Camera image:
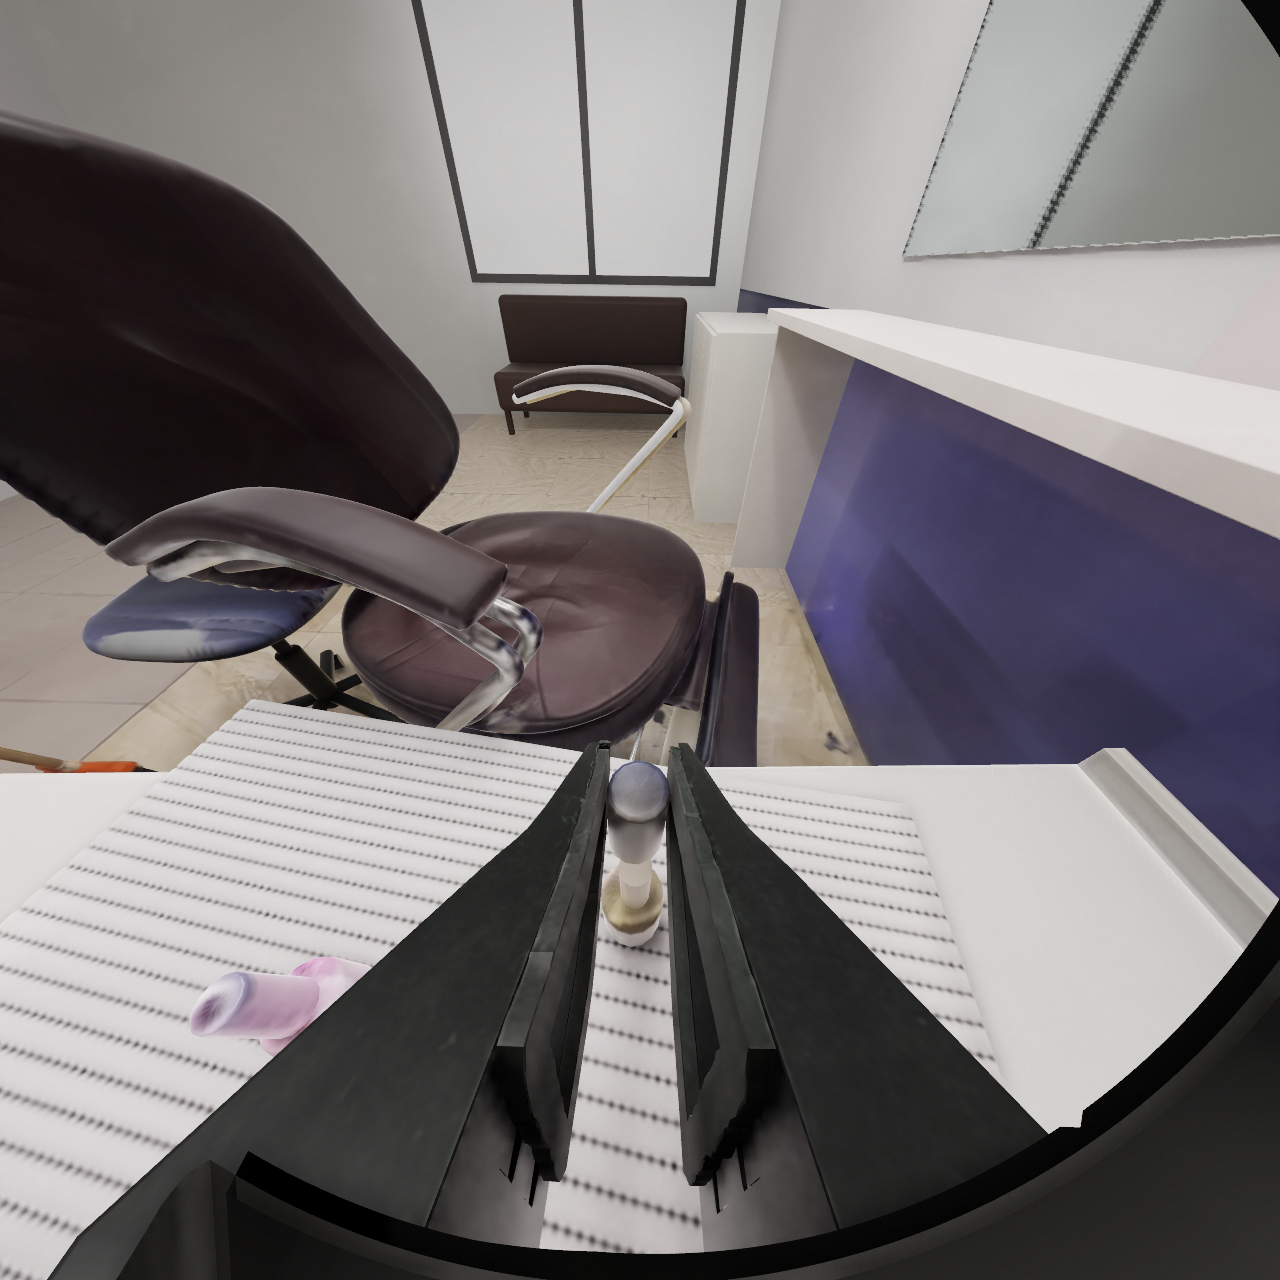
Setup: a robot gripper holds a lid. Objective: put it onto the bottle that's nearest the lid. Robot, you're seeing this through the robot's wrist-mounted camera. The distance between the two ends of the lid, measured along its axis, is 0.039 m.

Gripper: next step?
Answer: Tilt the lid's top 5° toward the top of the picture, pivoting on its leading end. Then guide it straight on.
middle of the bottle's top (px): (635, 867)
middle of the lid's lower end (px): (635, 835)
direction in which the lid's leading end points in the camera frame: [-0.03, 0.65, 0.76]

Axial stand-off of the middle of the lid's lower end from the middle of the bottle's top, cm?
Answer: Can't tell exactly from nearly end-on: about 2.80 to 4.40 cm. A side view would help.
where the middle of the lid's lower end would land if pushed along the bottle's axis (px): (635, 867)
